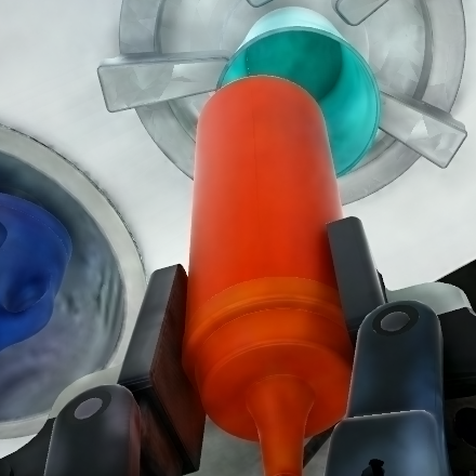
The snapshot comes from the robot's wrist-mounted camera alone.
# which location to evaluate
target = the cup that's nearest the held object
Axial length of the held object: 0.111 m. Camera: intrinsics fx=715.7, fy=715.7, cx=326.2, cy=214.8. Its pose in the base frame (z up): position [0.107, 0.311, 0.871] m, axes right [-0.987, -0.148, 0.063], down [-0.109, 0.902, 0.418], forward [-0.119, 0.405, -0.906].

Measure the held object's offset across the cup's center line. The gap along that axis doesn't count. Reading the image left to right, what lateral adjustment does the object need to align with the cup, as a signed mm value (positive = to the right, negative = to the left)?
+10.5 mm
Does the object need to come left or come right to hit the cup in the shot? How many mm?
Right, 10.5 mm
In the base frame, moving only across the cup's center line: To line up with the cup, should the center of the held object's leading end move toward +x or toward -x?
-x
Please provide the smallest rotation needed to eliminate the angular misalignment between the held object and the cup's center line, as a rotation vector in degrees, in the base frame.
[12, 5, 0]
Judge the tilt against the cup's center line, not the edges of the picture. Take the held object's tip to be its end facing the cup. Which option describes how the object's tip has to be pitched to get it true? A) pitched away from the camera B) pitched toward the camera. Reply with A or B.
A
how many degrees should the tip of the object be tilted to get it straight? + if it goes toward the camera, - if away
-12°
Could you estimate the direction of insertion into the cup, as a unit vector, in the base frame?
[0.00, 0.00, -1.00]
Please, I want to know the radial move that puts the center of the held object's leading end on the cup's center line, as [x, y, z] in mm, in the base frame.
[-10.0, -4.4, 0.0]
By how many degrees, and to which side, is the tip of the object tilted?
3° to the left
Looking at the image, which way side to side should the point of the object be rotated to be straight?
Right
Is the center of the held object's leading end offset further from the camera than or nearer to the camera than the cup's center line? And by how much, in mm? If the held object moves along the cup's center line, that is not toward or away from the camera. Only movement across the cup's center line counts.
Further, 3.0 mm
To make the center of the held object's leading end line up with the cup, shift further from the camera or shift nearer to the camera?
Nearer
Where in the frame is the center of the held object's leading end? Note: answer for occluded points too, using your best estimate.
(261, 131)
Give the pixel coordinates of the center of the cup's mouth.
(298, 111)
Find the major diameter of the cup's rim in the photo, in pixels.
159 px
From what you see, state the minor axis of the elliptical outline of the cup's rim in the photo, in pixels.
152 px
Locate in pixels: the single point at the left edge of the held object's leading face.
(197, 134)
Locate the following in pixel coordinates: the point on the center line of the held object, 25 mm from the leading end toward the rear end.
(265, 182)
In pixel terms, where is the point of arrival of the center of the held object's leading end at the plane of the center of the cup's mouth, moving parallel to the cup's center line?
(262, 121)
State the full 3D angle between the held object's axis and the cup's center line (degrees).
13°
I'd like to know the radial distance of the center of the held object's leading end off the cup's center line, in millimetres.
10.9 mm
